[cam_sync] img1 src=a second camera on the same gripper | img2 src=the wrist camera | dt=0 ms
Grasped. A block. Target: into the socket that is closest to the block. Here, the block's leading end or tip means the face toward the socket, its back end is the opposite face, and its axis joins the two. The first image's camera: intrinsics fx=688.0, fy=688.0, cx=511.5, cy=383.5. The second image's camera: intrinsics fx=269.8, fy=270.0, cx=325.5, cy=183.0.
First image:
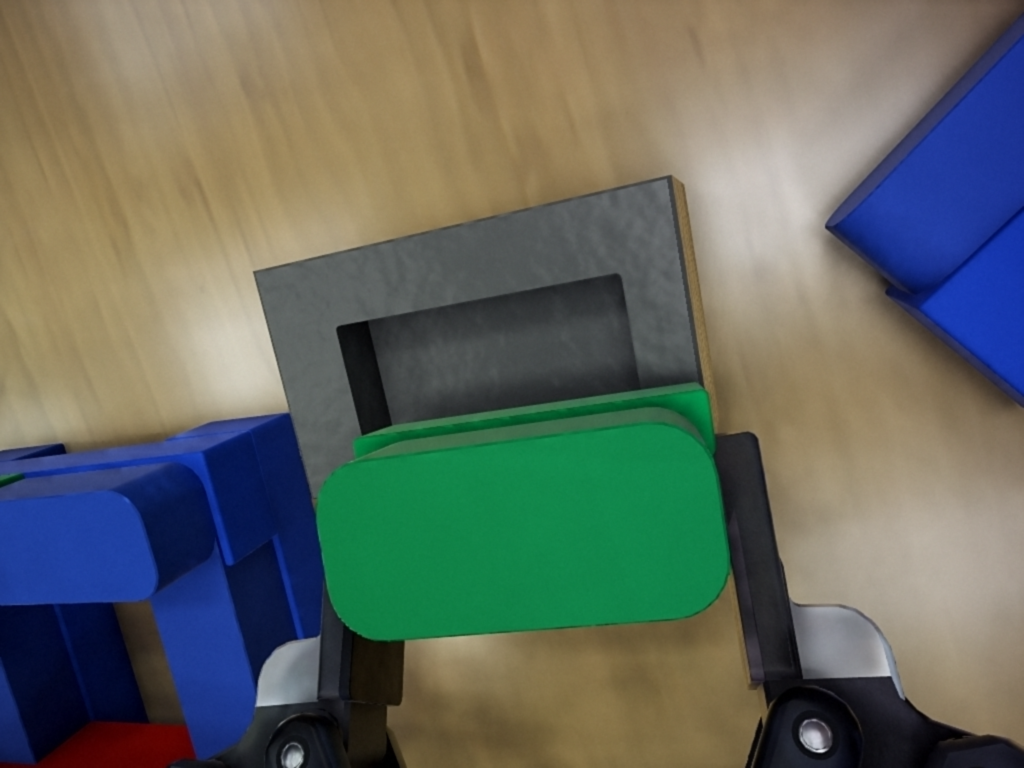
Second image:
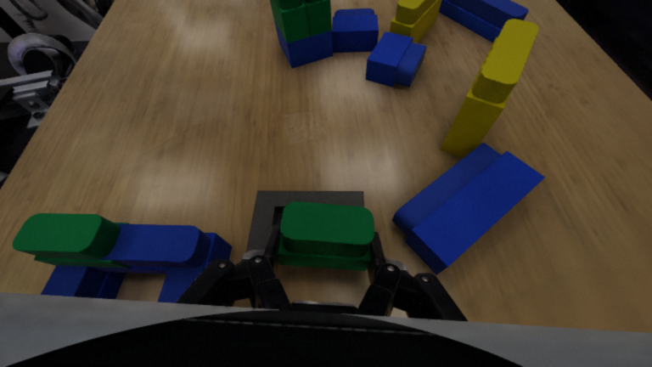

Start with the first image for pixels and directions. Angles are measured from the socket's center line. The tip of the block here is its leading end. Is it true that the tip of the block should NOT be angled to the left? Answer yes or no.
yes
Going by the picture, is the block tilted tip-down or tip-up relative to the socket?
tip-down
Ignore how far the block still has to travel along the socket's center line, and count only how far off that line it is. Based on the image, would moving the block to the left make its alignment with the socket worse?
No
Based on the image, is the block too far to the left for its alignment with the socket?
No
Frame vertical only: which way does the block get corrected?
Toward the top
